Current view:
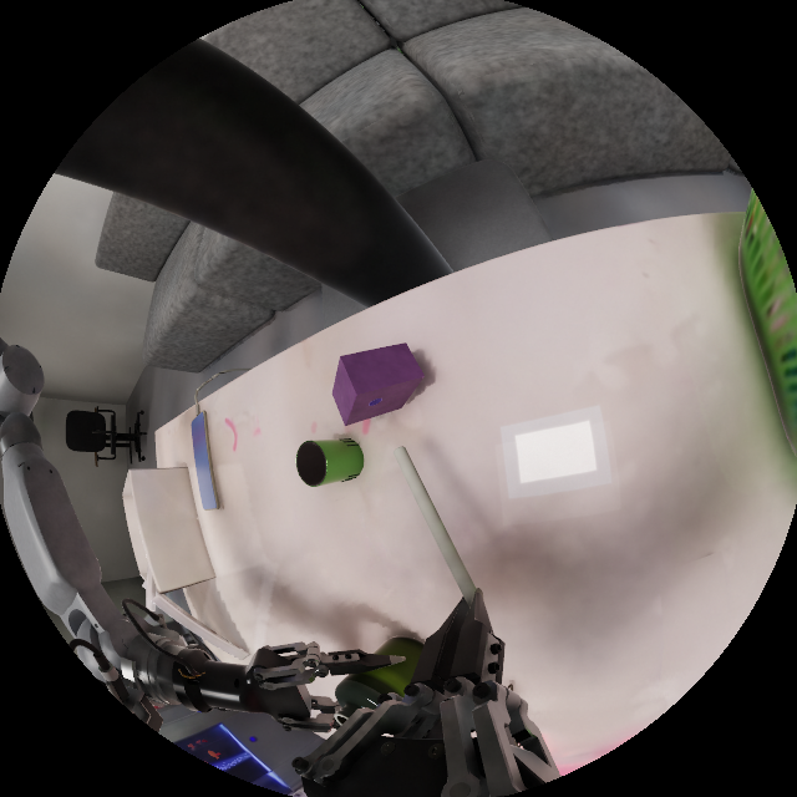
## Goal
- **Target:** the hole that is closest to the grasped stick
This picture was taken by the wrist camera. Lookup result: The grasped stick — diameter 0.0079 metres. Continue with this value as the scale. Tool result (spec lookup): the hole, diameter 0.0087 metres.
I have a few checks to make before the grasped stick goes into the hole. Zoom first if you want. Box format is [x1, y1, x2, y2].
[330, 390, 460, 520]
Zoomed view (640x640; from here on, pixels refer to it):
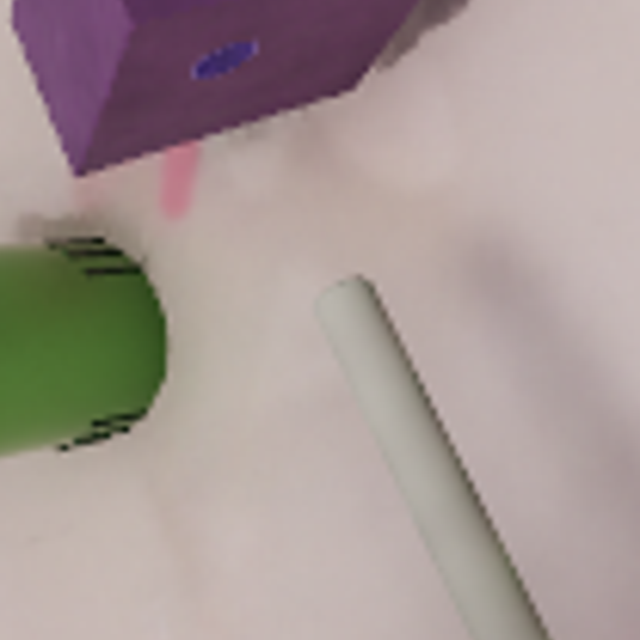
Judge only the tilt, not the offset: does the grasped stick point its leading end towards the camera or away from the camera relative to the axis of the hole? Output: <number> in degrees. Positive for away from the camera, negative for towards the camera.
11
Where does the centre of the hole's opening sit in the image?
[224, 60]
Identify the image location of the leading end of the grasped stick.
[340, 292]
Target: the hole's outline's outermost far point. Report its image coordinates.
[229, 70]
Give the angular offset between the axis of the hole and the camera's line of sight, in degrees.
70 degrees
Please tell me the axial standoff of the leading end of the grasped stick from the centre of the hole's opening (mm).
34.2 mm
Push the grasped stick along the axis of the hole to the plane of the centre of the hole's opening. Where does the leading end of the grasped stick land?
[227, 54]
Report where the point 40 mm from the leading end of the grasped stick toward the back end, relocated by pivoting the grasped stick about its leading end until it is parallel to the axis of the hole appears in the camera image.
[485, 587]
